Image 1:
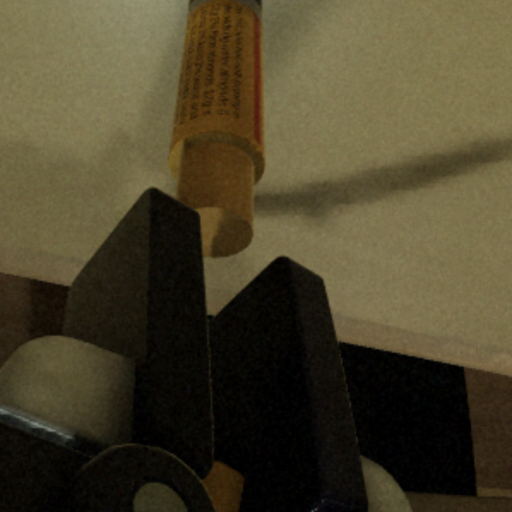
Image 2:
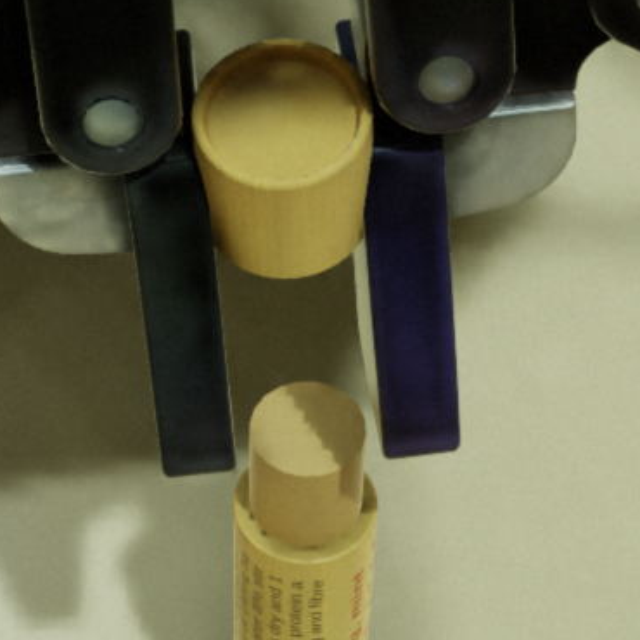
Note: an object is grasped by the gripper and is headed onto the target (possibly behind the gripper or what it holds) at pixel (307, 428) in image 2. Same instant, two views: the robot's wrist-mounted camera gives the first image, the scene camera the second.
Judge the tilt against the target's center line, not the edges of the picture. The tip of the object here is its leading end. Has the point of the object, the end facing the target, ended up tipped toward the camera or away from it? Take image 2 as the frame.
Away from it
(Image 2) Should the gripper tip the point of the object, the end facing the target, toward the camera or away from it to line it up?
Toward the camera
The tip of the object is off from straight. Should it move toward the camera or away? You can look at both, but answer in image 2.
toward
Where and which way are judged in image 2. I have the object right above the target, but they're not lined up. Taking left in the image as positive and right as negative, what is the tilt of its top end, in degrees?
2°
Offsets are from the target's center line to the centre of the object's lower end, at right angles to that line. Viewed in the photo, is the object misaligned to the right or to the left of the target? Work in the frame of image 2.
Left
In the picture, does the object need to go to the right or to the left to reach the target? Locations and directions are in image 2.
It needs to go to the right.
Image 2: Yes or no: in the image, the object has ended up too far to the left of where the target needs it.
Yes
